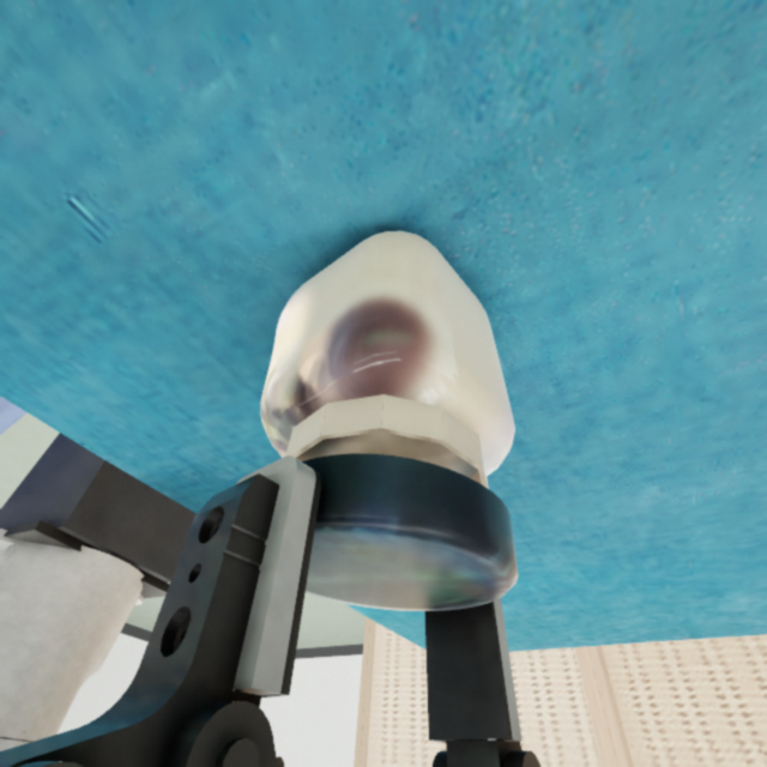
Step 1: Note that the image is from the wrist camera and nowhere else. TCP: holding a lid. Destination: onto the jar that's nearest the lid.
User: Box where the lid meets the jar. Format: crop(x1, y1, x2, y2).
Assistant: crop(130, 210, 570, 650)
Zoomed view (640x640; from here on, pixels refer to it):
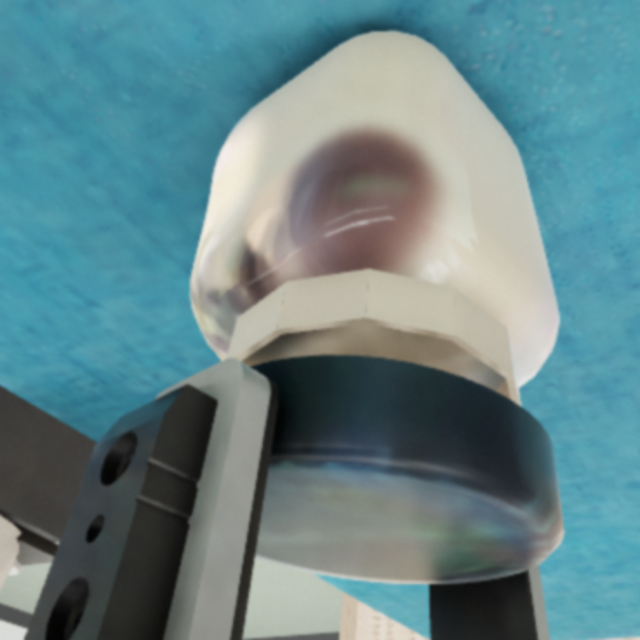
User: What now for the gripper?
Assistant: Swing the lid's back end 3 degrees to the right and 4 degrees nearer to the camera, pivoting on its leading end. Shift the lid 5.2 mm further from the camera. Then slide it straight on.
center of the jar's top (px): (369, 414)
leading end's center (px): (364, 452)
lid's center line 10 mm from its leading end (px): (357, 508)
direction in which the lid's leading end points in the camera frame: [0.11, -0.75, 0.65]
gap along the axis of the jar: 11.0 mm
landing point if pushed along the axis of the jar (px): (367, 400)
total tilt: 5 degrees
